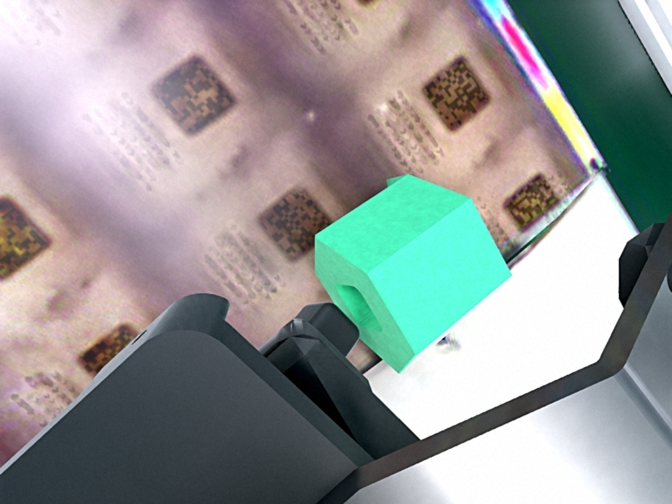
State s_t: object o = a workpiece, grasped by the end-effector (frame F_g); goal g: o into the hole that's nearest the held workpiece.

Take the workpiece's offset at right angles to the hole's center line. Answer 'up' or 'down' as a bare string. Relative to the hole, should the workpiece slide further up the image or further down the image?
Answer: down
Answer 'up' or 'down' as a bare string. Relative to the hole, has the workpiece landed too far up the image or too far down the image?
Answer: up
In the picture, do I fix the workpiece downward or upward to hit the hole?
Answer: Fix it downward in the picture.
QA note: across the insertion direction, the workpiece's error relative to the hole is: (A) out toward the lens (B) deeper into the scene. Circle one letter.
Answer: B
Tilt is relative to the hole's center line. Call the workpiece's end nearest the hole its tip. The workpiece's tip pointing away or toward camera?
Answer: away
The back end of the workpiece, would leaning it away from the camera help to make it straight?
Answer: Yes
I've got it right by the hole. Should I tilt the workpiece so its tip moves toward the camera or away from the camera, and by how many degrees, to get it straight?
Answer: Tip toward the camera, 7°
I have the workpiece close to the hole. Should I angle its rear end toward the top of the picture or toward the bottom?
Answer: Top
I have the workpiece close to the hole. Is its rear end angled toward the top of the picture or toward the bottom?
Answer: Bottom
